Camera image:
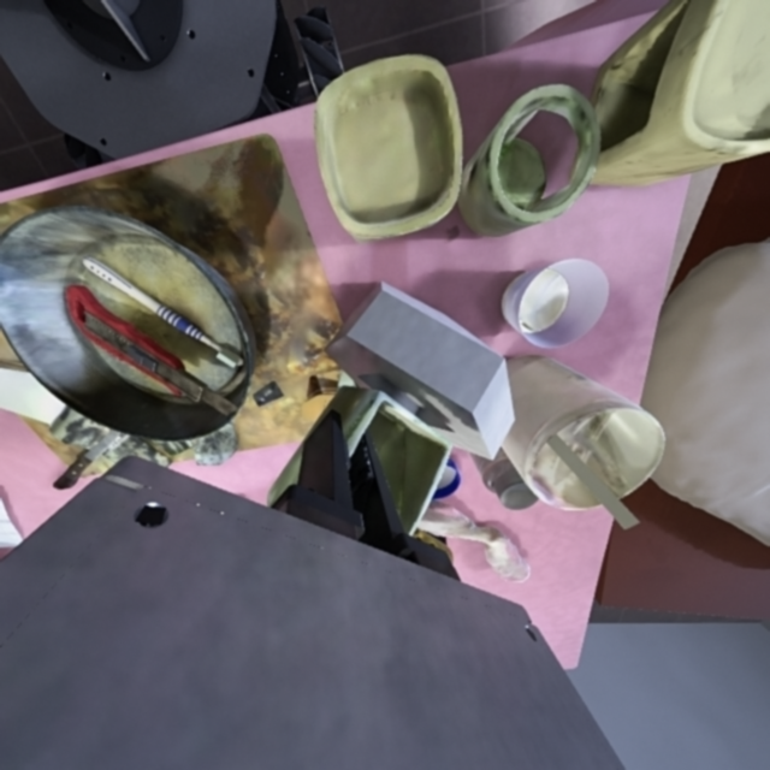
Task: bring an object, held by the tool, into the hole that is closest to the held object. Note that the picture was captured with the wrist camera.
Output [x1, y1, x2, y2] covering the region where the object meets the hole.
[260, 250, 530, 520]
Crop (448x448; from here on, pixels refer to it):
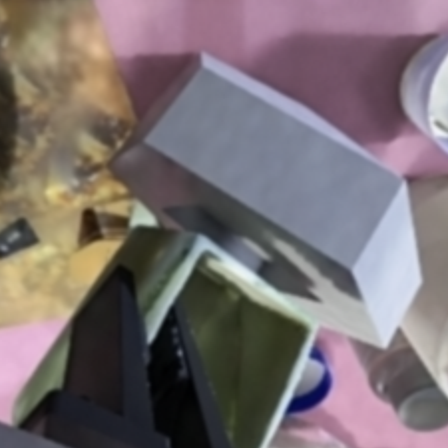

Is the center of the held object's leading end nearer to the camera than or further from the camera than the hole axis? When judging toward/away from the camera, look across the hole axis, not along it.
Nearer

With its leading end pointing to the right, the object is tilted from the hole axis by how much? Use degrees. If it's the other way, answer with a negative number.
-3.7

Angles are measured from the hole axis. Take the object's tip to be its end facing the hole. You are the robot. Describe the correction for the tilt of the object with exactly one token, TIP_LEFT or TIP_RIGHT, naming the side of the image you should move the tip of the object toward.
TIP_RIGHT

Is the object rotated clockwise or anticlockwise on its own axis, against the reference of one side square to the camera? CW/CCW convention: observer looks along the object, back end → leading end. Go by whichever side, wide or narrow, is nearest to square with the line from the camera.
Clockwise

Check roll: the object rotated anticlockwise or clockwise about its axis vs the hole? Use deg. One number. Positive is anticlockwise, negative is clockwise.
-5.9

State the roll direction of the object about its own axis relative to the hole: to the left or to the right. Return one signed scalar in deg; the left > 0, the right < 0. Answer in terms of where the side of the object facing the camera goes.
-5.9
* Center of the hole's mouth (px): [234, 251]
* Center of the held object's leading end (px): [222, 268]
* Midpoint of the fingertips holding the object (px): [129, 312]
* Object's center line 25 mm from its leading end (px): [193, 319]
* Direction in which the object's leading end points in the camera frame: [0.51, -0.83, 0.22]
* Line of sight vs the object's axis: 81.2 degrees
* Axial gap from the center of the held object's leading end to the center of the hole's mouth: 15.3 mm
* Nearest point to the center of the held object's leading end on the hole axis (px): [217, 276]
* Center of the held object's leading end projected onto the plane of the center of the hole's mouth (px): [241, 240]
